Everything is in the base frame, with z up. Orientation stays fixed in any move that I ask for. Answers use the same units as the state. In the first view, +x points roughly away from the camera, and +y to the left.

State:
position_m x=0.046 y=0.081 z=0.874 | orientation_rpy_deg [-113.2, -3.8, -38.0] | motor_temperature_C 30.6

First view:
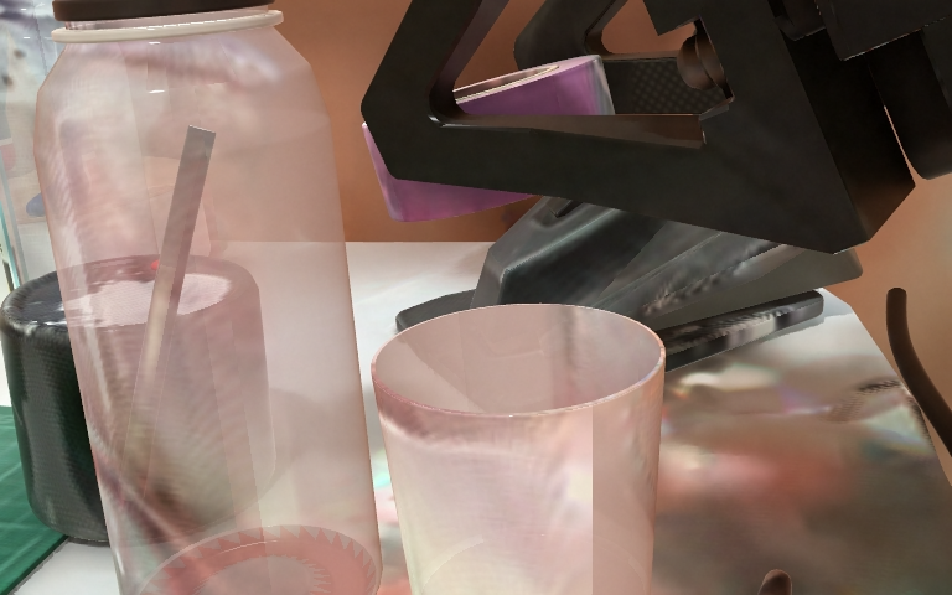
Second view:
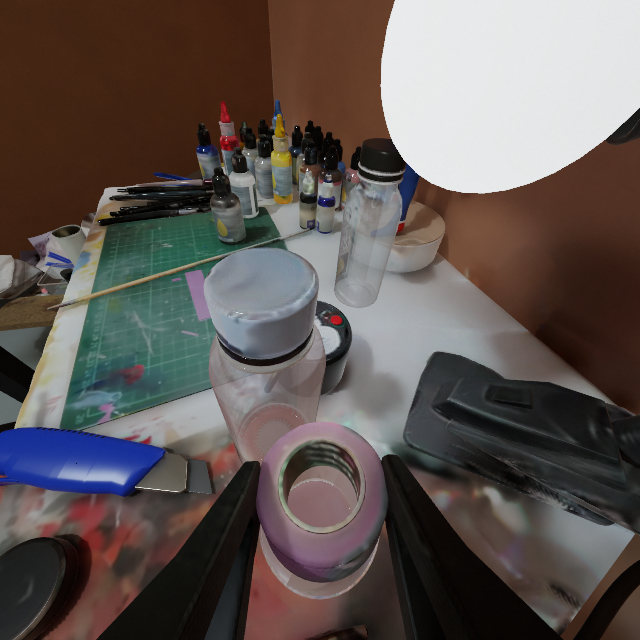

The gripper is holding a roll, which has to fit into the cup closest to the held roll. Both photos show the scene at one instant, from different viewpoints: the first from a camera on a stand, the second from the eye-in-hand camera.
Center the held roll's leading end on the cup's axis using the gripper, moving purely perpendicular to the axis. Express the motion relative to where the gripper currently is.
x=0.001 y=0.000 z=0.000
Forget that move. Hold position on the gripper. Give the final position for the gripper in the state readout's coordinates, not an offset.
x=0.046 y=0.081 z=0.874
